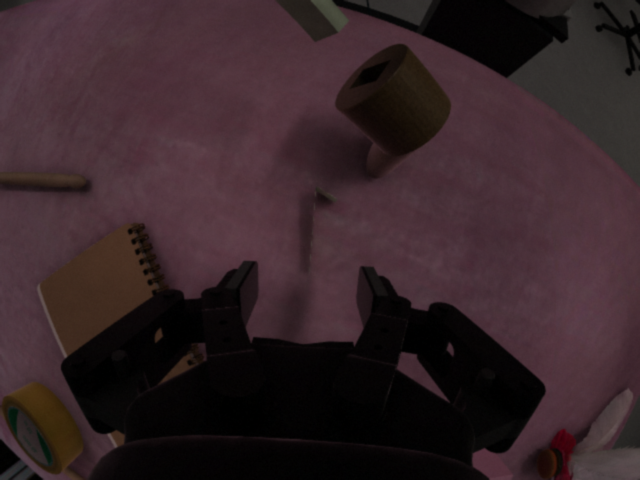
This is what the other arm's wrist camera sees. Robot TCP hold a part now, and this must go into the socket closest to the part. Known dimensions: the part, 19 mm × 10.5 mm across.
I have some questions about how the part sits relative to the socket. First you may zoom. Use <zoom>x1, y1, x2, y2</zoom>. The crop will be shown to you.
<zoom>290, 0, 430, 140</zoom>
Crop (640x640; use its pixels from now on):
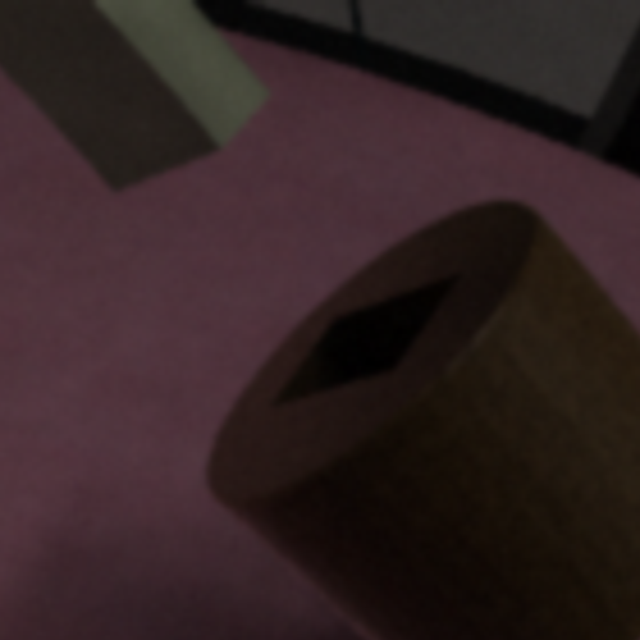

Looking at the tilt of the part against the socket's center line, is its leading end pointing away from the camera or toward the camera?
away

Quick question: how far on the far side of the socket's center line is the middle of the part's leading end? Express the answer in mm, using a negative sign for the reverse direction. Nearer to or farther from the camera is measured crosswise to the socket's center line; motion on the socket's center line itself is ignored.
-1.2

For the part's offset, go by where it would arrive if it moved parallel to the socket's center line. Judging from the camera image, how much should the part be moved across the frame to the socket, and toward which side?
2.9 mm toward the left

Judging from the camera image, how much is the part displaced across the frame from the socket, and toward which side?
2.9 mm toward the right

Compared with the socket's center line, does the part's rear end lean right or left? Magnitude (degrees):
5° right

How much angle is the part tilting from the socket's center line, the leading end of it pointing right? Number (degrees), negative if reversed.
-5

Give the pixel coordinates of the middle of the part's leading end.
(190, 143)

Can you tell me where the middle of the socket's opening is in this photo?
(362, 341)

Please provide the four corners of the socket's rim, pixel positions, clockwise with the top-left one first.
(334, 318), (463, 272), (394, 369), (269, 408)

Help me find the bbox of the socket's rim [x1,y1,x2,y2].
[269, 272, 463, 408]

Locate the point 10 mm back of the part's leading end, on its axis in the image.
(125, 76)

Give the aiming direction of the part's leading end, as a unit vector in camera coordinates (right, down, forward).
[0.65, 0.42, 0.63]

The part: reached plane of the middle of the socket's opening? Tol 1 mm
no

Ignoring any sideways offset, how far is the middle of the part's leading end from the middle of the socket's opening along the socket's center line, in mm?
29.2 mm

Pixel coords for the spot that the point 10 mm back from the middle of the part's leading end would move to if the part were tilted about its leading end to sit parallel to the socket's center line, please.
(118, 81)

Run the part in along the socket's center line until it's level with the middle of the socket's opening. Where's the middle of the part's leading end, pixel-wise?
(383, 326)

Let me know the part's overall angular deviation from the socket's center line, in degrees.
8
